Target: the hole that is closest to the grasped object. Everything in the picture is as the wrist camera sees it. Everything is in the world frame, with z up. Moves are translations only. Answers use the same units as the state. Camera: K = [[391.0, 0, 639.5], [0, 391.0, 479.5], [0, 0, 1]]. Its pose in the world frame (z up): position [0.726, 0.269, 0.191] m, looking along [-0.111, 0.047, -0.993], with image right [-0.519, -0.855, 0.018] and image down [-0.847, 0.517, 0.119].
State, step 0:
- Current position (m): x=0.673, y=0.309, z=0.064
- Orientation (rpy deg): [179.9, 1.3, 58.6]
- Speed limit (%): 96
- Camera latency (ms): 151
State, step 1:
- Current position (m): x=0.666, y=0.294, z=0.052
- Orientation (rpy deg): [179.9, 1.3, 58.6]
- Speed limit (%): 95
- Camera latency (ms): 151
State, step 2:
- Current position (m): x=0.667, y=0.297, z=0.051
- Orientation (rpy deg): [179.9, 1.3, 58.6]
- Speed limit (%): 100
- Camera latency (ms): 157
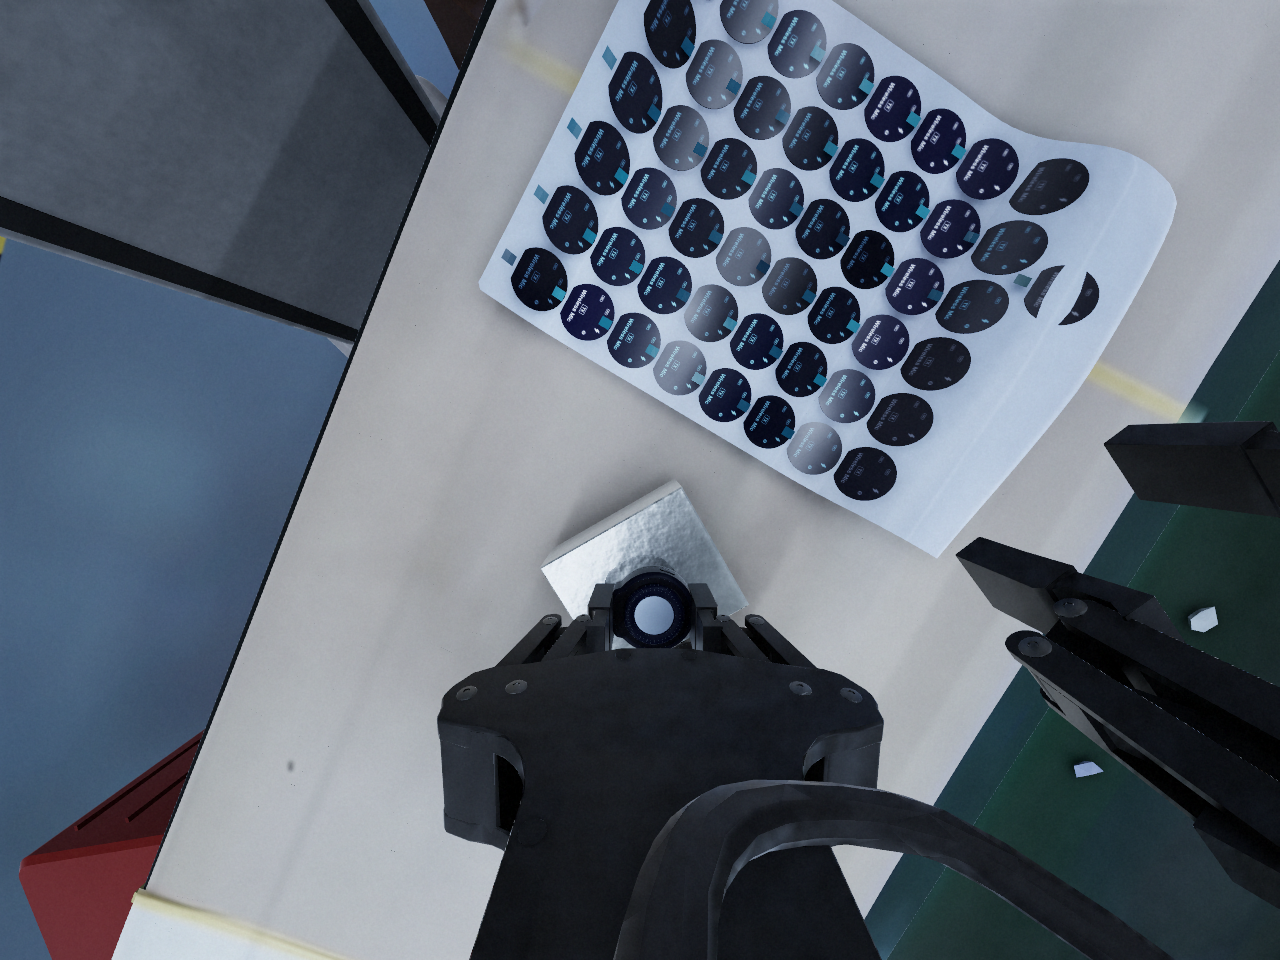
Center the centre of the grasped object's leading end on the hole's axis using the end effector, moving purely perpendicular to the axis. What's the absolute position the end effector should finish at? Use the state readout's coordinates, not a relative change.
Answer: x=0.665, y=0.301, z=0.051

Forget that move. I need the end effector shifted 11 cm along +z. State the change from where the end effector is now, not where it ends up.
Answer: x=0.000, y=0.000, z=0.110

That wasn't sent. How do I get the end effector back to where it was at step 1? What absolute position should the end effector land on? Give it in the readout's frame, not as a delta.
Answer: x=0.666, y=0.294, z=0.052
